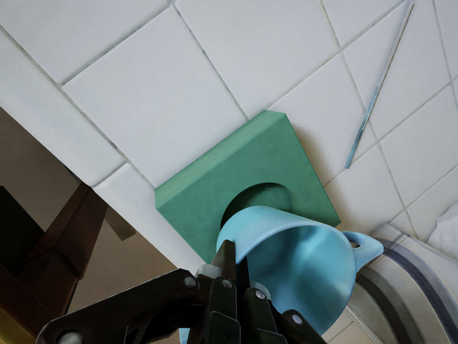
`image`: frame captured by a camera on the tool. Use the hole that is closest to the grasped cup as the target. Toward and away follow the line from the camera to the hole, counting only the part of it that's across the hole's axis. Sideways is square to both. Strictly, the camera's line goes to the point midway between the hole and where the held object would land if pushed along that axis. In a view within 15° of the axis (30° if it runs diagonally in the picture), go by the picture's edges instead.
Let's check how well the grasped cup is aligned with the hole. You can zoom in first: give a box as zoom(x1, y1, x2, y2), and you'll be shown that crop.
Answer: zoom(130, 124, 350, 344)
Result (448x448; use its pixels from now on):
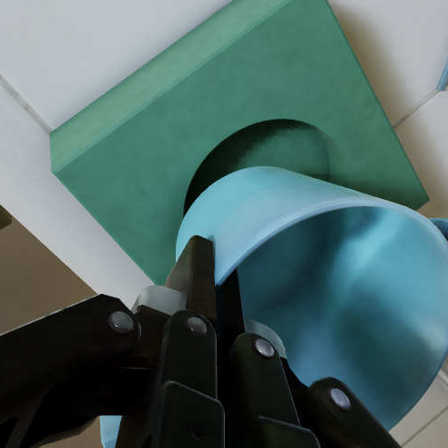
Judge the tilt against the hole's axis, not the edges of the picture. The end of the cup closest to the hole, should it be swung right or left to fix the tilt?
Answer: It should be swung right.
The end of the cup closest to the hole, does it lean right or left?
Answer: It leans left.
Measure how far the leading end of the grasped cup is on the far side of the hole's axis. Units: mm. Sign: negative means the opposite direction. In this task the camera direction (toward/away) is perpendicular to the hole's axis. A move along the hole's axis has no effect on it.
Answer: 2.7
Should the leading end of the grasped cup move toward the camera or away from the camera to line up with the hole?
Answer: toward
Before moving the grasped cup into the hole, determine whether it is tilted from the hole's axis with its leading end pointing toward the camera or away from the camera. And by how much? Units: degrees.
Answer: 1 degree away
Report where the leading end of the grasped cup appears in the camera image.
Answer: (250, 237)
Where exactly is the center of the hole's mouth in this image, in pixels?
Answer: (270, 203)
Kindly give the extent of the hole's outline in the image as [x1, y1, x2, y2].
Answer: [183, 119, 349, 279]
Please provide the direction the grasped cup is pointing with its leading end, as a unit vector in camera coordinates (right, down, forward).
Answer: [-0.30, -0.25, 0.92]
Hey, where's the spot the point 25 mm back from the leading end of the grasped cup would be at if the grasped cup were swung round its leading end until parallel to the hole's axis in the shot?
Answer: (275, 273)
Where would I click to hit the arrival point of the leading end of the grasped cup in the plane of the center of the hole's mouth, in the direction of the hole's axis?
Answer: (244, 229)
